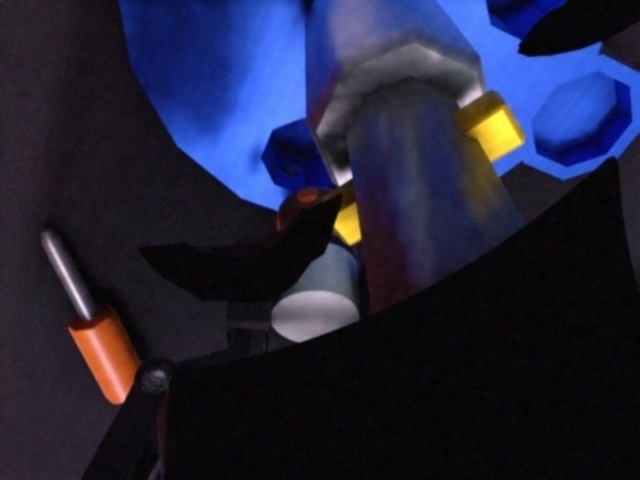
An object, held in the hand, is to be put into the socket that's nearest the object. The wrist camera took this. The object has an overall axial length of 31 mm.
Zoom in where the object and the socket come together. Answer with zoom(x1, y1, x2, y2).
zoom(110, 70, 450, 410)
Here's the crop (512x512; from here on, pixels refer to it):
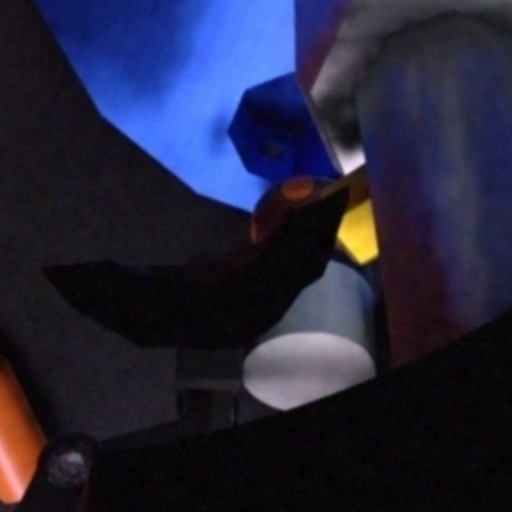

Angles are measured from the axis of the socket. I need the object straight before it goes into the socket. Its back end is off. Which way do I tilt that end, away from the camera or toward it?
Toward the camera.

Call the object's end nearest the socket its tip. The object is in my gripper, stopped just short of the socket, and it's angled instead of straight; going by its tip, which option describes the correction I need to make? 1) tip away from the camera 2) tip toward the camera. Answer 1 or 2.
1

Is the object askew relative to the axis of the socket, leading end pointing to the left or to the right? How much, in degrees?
Right, 2°

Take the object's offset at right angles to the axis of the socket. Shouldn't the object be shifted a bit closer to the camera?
Yes

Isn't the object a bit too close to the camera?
No

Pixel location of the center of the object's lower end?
[310, 214]

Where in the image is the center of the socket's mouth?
[292, 132]

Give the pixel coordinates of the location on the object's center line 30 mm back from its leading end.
[308, 369]

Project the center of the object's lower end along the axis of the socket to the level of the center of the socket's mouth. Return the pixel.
[309, 195]

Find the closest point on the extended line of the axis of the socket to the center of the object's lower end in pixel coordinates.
[292, 149]
